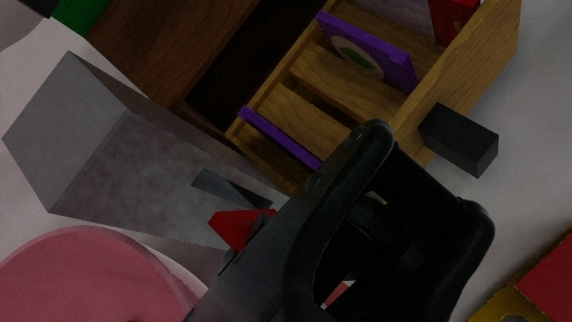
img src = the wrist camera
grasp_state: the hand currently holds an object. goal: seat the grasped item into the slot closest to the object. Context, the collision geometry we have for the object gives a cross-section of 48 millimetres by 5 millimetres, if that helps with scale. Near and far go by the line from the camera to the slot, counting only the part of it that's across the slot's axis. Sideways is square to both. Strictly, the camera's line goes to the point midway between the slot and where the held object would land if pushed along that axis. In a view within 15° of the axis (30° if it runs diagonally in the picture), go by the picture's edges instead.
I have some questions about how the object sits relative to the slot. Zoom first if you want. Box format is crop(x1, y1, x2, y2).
crop(140, 70, 390, 320)
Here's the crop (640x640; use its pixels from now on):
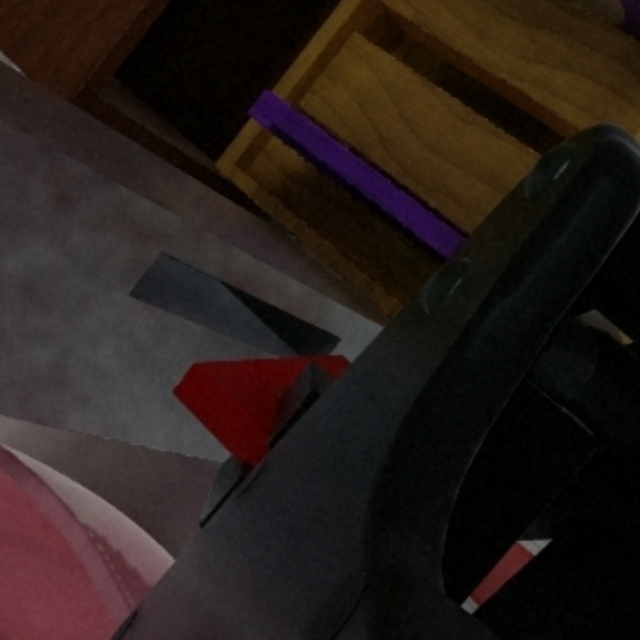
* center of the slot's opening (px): [249, 320]
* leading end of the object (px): [268, 370]
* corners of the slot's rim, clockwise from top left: [161, 251], [342, 338], [316, 372], [127, 295]
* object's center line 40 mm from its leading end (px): [479, 575]
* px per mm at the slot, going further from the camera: 3.8
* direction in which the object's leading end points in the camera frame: [-0.71, -0.62, 0.32]
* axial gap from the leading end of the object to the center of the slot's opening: 6 mm
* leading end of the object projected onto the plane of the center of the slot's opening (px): [241, 343]

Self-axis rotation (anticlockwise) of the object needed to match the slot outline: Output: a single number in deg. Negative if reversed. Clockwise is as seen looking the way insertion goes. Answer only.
-7

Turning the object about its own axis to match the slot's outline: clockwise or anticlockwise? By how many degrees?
clockwise, 7°

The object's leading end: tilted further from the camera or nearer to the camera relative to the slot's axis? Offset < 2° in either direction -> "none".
nearer

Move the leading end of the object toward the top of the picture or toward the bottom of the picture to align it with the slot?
up

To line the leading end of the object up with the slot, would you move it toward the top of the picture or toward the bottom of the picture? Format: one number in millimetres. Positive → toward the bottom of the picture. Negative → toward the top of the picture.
-3

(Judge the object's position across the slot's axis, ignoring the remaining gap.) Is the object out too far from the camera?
Yes

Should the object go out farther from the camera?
No
